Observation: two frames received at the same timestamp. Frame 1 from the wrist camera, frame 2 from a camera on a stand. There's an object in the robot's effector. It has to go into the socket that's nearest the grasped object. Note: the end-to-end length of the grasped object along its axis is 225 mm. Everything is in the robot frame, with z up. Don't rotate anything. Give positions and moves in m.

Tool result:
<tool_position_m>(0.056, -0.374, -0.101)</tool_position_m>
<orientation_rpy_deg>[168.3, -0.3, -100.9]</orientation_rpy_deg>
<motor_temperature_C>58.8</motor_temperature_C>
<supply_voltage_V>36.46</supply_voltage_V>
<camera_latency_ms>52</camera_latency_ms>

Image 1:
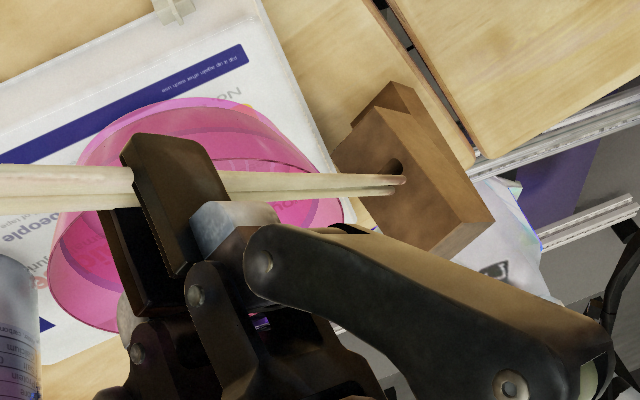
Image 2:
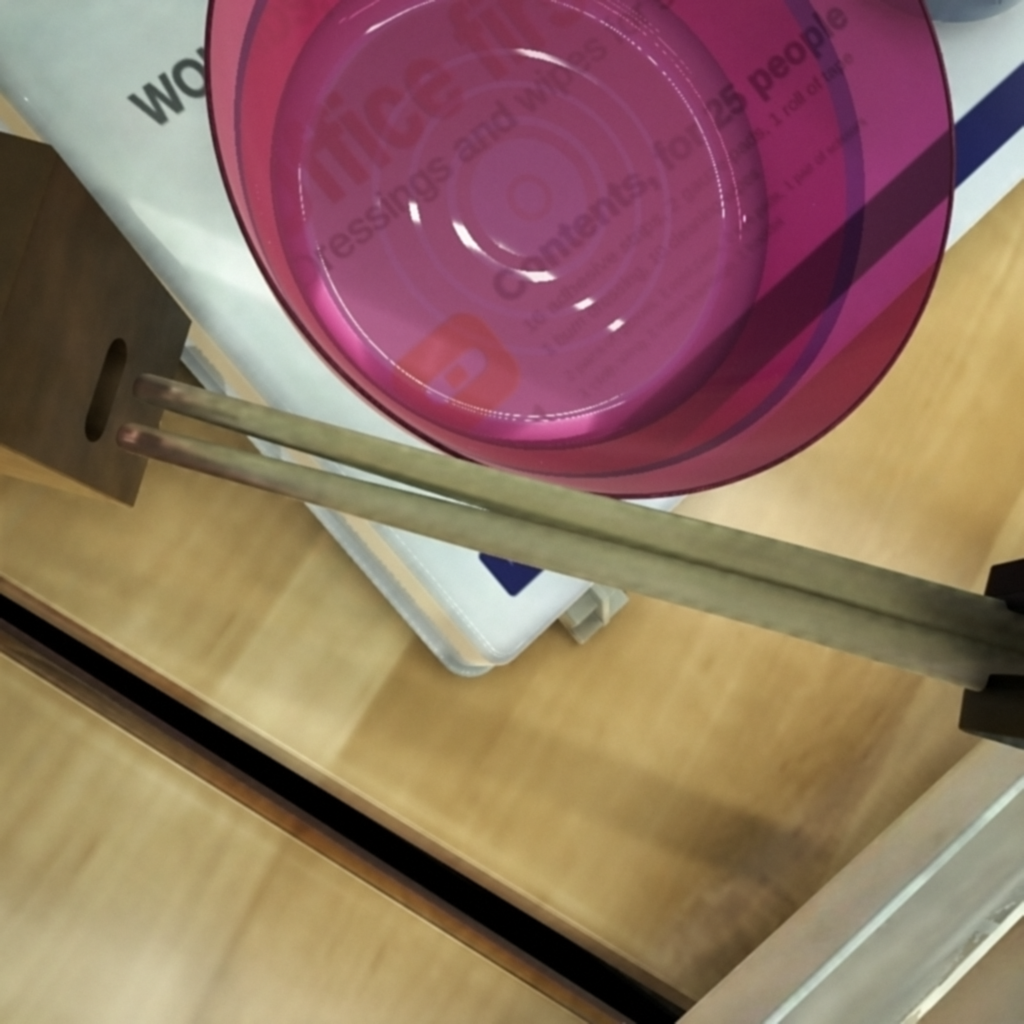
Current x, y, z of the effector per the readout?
(0.056, -0.374, -0.101)
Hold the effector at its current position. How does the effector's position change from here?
(0.000, 0.000, 0.000)
